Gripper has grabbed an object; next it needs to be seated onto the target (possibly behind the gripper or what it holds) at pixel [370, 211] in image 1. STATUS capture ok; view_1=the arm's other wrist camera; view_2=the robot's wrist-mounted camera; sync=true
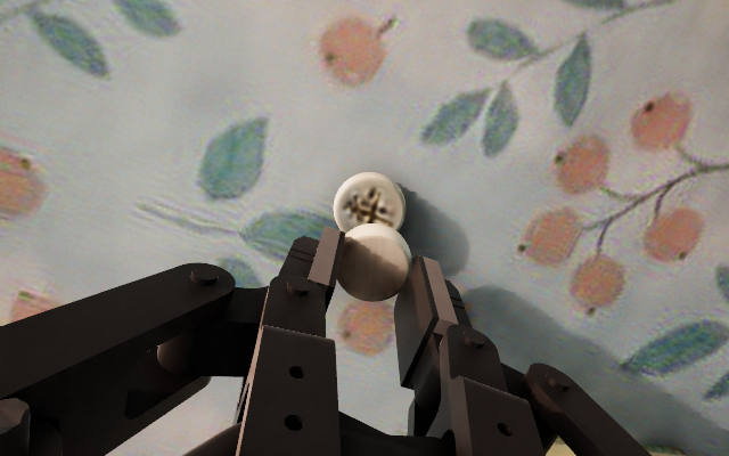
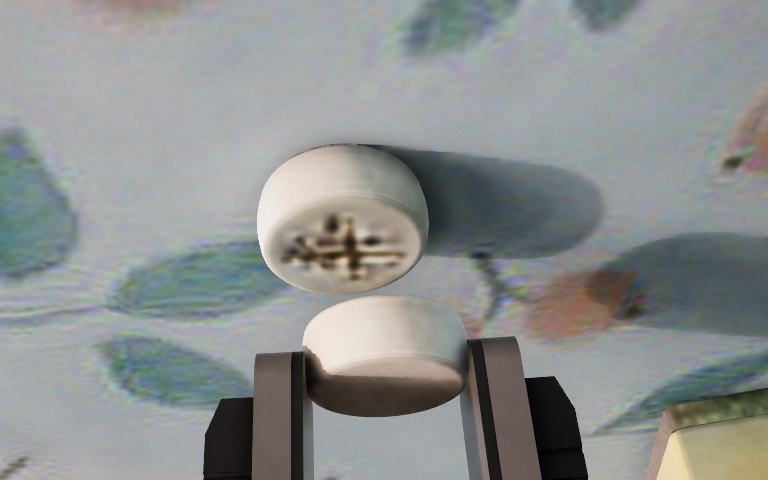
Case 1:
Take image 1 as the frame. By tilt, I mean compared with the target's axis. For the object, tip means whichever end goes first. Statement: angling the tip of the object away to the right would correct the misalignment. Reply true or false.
false
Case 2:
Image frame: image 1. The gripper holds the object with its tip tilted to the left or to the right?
The tip is tilted to the right.
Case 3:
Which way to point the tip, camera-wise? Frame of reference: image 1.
Away from the camera.
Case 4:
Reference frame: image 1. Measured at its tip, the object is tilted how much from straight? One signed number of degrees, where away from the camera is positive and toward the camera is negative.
-6°
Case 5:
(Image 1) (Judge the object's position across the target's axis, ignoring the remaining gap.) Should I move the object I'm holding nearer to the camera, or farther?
I should move it nearer.
